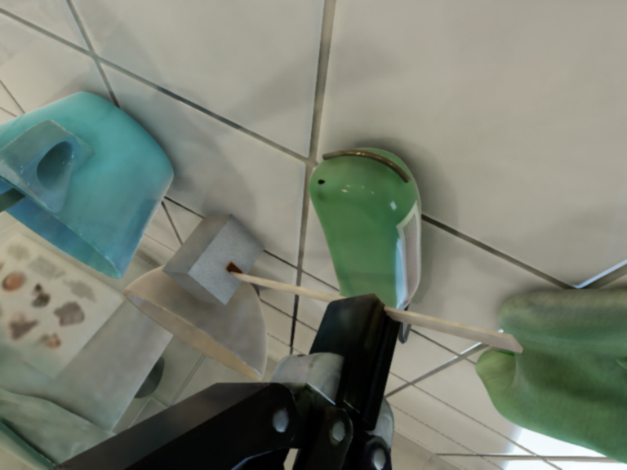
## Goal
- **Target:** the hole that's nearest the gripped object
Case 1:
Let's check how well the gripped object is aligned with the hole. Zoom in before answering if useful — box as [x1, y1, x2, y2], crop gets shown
[190, 230, 290, 330]
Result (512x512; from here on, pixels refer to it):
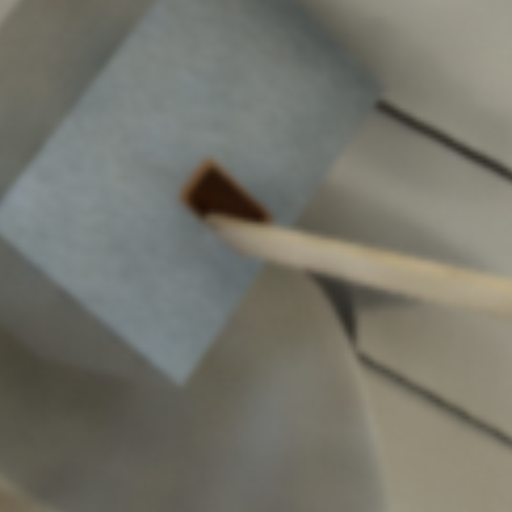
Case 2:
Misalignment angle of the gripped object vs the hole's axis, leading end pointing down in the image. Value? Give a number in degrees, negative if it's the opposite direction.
-3
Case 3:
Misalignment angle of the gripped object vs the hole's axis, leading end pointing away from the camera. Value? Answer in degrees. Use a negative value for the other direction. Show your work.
Leading end at (225, 233)
50 mm back along its center line: (416, 279)
If it were straight, that would be at (487, 263)
The difference has a component of 64.5 px toward the camera
At about 8.15 px/mm, that's 64.5 / 8.15 = 7.9 mm
Its back end leans asin(7.9 / 50) = 9° that way, so its leading end points away from the camera
Final answer: +9
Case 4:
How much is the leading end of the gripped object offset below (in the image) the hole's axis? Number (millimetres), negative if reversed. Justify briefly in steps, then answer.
Leading end at (225, 233), hole at (227, 208)
Gap along the axis ≈ 0.5 mm
Pushed straight in, it lands at (223, 232)
Its miss has a component of 24.8 px down in the image
Scale that way ≈ 8.59 px/mm
Offset = 24.8 / 8.59 = 2.9 mm
Final answer: +2.9
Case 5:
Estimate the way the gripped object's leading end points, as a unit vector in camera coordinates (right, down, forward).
[-0.53, -0.01, 0.85]
